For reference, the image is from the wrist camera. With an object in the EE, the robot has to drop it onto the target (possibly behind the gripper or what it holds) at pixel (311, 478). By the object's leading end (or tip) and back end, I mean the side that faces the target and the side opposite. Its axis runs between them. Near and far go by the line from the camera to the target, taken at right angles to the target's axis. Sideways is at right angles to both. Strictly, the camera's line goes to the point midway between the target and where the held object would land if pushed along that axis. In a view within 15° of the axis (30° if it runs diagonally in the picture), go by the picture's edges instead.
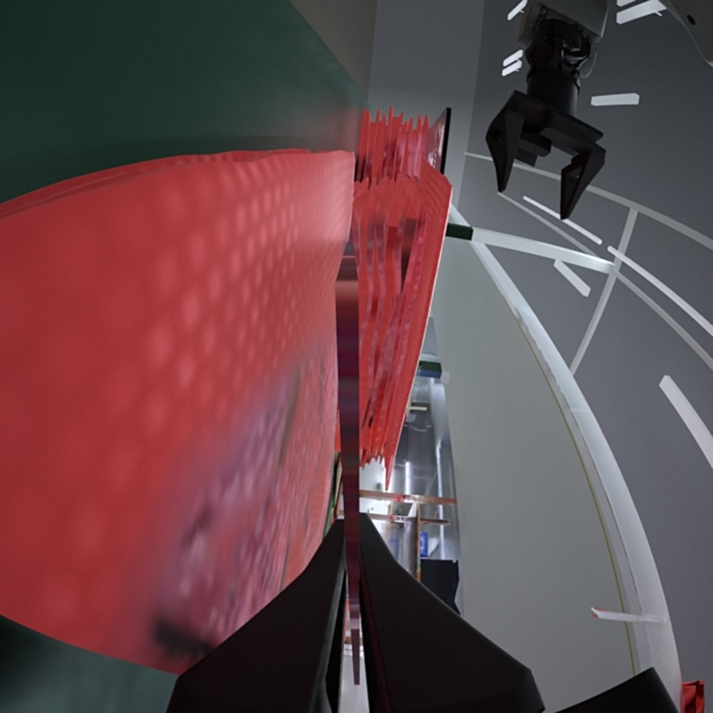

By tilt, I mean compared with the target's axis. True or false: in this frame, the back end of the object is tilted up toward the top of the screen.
True

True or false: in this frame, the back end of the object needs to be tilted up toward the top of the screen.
False

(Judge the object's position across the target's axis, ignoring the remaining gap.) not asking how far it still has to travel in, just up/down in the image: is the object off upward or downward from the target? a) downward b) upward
a
